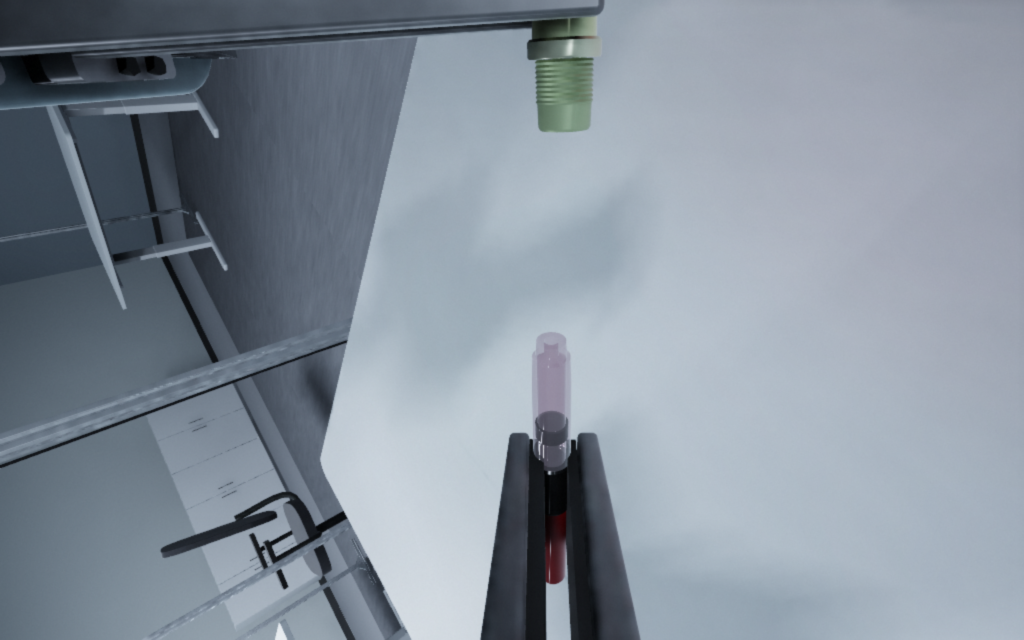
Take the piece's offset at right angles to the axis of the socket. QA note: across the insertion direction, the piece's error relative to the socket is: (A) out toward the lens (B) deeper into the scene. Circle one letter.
A
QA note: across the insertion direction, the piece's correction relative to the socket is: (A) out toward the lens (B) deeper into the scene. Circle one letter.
B
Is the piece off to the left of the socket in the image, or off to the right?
It's off to the left.
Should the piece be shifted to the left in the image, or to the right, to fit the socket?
It should be shifted to the right.
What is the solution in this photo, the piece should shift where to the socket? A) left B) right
B
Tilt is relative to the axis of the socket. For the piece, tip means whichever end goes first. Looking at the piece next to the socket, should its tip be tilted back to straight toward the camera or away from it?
Its tip should be tilted back away from the camera.
